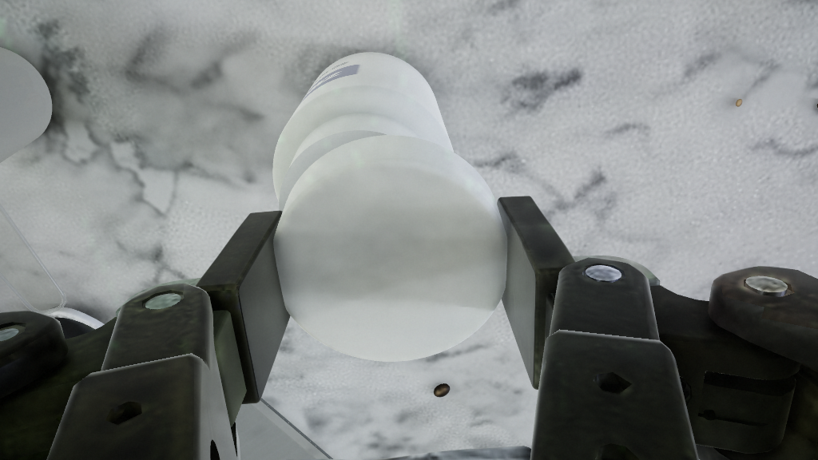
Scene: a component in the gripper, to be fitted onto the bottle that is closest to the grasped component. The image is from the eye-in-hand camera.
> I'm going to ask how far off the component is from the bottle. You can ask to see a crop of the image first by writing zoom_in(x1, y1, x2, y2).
zoom_in(200, 50, 560, 410)
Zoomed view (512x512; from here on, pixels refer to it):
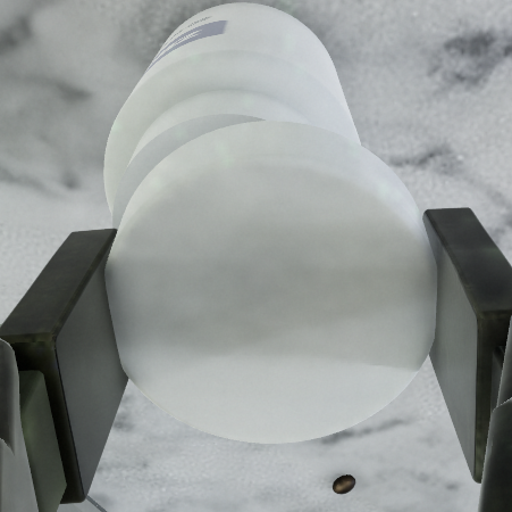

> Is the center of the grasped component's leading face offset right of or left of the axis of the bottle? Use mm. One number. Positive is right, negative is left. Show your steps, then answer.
Leading end at (272, 268), bottle at (230, 228)
Gap along the axis ≈ 20.3 mm
Pushed straight on, it lands at (272, 217)
Its miss has a component of 41.3 px right
Scale that way ≈ 5.75 px/mm
Offset = 41.3 / 5.75 = 7.2 mm
Final answer: +7.2

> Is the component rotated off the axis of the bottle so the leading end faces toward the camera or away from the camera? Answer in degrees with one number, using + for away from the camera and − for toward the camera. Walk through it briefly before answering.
If it were straight, the component would be seen about 25° from end-on
It's seen about 29° from end-on
Its back end leans 29 - 25 = 4° away from the camera, so its leading end points toward the camera
Final answer: -4

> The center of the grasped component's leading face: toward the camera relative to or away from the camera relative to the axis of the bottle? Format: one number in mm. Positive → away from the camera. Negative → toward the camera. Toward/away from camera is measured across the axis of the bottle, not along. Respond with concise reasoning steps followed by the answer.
Leading end at (272, 268), bottle at (230, 228)
Gap along the axis ≈ 20.3 mm
Pushed straight on, it lands at (272, 217)
Its miss has a component of 12.5 px toward the camera
Scale that way ≈ 5.33 px/mm
Offset = 12.5 / 5.33 = 2.3 mm
Final answer: -2.3

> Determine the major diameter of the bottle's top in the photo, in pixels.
235 px

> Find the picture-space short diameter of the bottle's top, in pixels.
214 px

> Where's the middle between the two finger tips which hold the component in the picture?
(273, 276)

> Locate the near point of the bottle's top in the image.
(234, 113)

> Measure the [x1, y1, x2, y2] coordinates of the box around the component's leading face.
[117, 119, 428, 391]

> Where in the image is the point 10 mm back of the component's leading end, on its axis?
(272, 303)

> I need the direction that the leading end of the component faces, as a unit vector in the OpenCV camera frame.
[-0.02, -0.48, 0.88]
